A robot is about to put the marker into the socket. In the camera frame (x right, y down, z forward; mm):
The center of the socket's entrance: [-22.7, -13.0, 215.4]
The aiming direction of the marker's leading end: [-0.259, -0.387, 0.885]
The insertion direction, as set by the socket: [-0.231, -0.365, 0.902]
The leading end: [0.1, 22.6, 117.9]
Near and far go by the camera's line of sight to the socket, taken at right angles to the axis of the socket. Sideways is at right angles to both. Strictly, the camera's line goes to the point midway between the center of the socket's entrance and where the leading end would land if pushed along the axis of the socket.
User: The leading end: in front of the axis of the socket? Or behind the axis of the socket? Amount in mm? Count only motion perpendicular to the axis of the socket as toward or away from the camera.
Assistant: 4.0 mm in front
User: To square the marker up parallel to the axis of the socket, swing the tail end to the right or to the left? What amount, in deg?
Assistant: 1° left
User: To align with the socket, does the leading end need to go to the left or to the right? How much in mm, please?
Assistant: 0.5 mm right
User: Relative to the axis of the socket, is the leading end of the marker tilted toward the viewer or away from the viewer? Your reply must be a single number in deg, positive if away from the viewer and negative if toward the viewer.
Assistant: -2
